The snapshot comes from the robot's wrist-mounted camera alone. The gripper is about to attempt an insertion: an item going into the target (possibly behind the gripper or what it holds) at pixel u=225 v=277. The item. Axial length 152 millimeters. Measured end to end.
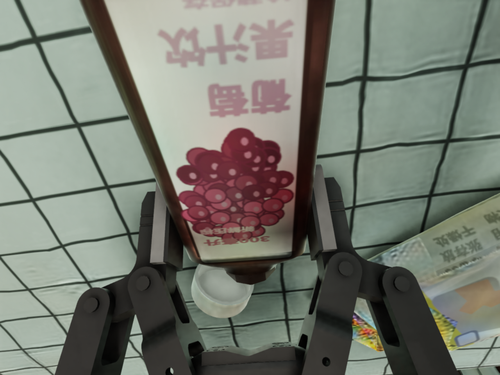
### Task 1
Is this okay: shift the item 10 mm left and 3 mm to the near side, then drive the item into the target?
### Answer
No. Swing the item's back end 15° right and 18° to the far side, pivoting on its leading end. Then make that move, and push it straight in.

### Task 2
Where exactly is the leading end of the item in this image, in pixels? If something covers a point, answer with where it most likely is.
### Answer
(250, 259)

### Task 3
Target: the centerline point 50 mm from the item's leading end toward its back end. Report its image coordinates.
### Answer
(242, 204)

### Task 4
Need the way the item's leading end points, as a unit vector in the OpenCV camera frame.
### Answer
[0.07, 0.68, 0.73]

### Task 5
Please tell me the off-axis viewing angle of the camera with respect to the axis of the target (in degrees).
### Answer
40°

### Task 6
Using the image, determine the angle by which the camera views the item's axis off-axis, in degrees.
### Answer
30°

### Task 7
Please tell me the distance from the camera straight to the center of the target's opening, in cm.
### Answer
19.2 cm

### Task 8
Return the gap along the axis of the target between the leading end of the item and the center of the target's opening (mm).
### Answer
20 mm

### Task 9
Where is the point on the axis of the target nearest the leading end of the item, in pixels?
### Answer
(232, 256)

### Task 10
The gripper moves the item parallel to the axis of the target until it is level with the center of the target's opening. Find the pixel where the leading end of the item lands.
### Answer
(241, 280)

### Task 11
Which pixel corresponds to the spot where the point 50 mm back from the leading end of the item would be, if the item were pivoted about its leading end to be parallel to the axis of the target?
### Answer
(277, 191)
